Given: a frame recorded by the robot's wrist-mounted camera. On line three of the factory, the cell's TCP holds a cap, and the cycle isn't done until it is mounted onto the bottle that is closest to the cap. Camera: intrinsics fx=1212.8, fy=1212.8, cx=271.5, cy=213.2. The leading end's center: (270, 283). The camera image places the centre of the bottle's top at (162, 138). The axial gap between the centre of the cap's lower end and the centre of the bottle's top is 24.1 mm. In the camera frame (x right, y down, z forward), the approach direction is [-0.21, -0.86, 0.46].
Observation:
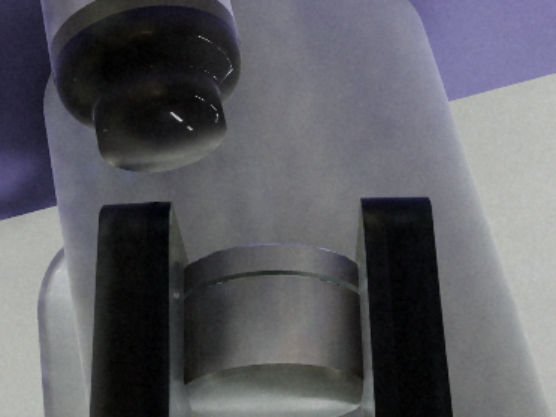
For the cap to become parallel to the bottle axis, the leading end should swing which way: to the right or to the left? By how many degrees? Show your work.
Leading end at (270, 283)
10 mm back along its center line: (273, 368)
If it were straight, that would be at (289, 366)
The difference has a component of 16.4 px to the left
At about 9.27 px/mm, that's 16.4 / 9.27 = 1.8 mm
Its back end leans asin(1.8 / 10) = 10° that way, so its leading end points to the right
Answer: left, 10°

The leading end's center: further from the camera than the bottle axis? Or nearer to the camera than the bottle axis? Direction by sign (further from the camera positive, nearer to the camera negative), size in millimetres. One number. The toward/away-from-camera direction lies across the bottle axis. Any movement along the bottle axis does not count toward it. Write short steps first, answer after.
Leading end at (270, 283), bottle at (162, 138)
Gap along the axis ≈ 24.1 mm
Pushed straight on, it lands at (228, 105)
Its miss has a component of 18.5 px nearer to the camera
Scale that way ≈ 4.39 px/mm
Offset = 18.5 / 4.39 = 4.2 mm
Answer: -4.2

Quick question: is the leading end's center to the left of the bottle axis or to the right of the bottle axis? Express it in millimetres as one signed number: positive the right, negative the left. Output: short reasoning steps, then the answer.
Leading end at (270, 283), bottle at (162, 138)
Gap along the axis ≈ 24.1 mm
Pushed straight on, it lands at (228, 105)
Its miss has a component of 71.1 px to the right
Scale that way ≈ 8.2 px/mm
Offset = 71.1 / 8.2 = 8.7 mm
Answer: 8.7

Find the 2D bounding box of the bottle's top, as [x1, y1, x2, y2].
[98, 101, 226, 172]

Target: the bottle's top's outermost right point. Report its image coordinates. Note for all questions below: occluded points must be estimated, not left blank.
(227, 124)

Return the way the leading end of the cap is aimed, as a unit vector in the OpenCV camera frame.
[-0.03, -0.89, 0.46]

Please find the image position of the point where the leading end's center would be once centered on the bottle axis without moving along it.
(198, 314)

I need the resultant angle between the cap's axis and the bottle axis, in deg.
10°
